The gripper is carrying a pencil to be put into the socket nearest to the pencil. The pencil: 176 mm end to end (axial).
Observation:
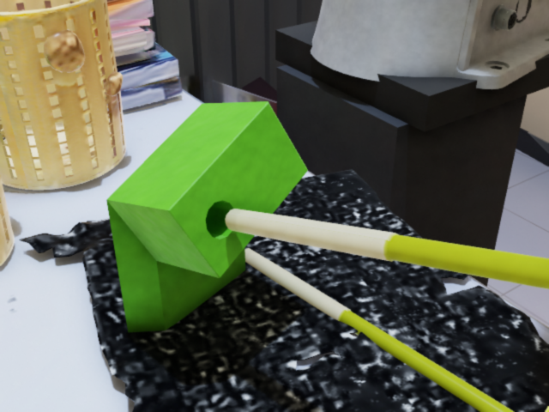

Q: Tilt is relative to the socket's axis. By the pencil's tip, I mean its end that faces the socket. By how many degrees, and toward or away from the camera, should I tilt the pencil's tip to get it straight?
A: 5 degrees, away from the camera.
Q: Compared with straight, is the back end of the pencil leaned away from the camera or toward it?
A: Away from the camera
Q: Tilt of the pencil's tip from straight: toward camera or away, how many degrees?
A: Toward, 5°
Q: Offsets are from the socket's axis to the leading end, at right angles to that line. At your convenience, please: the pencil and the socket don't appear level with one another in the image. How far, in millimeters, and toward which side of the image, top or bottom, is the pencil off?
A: Toward the top, 0.7 mm
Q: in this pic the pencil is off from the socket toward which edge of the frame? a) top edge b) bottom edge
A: a
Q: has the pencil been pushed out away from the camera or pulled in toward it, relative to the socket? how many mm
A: pushed out away from the camera, 1.8 mm
